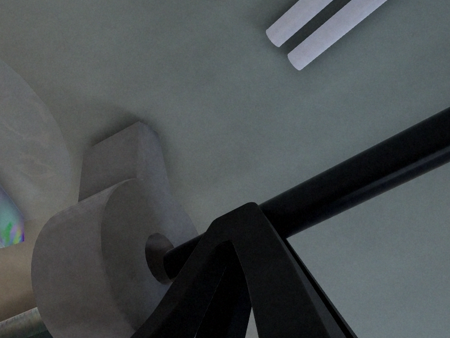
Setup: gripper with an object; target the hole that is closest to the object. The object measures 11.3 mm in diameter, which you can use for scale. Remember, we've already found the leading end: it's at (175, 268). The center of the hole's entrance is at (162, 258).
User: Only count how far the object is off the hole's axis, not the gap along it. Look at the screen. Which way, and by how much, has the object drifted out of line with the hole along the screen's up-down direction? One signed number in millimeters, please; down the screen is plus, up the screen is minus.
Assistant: +4 mm
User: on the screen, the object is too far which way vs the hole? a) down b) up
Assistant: a
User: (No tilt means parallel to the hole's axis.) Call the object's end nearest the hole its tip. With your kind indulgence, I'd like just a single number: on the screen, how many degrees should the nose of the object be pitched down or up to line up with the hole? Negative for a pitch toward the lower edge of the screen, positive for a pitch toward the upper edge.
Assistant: +6°
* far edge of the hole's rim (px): (177, 254)
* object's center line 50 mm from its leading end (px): (327, 194)
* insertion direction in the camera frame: [-0.82, 0.34, 0.45]
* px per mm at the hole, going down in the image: 3.3
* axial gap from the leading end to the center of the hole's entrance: 3 mm
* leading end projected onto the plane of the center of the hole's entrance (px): (167, 271)
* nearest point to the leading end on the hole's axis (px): (170, 255)
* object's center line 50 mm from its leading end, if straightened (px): (334, 214)
